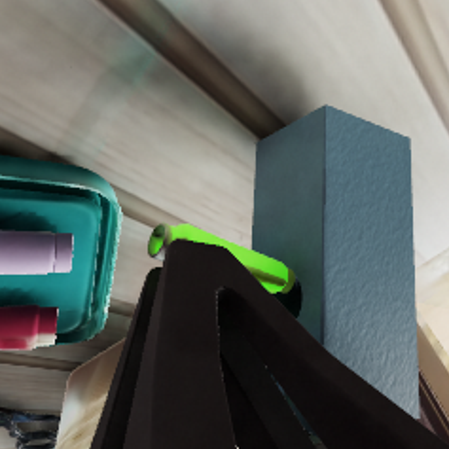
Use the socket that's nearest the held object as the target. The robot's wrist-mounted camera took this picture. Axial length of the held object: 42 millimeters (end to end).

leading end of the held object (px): [286, 280]
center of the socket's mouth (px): [286, 297]
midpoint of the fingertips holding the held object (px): [186, 259]
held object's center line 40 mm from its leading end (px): [165, 241]
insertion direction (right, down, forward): [0.84, 0.14, 0.53]
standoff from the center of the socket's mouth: 0.9 mm
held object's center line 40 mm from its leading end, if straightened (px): [150, 271]
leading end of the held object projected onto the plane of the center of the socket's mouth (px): [288, 280]
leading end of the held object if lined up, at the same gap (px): [283, 297]
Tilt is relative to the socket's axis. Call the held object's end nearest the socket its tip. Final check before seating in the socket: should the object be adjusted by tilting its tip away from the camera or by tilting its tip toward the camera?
It should be adjusted by tilting its tip 8° toward the camera.
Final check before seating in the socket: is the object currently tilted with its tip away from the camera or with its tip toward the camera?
It is tilted with its tip 8° away from the camera.
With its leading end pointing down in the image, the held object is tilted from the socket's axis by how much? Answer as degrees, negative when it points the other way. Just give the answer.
10
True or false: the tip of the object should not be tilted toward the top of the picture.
False
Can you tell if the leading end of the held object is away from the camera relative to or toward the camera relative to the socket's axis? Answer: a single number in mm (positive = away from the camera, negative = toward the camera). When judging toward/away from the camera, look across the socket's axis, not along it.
-0.9
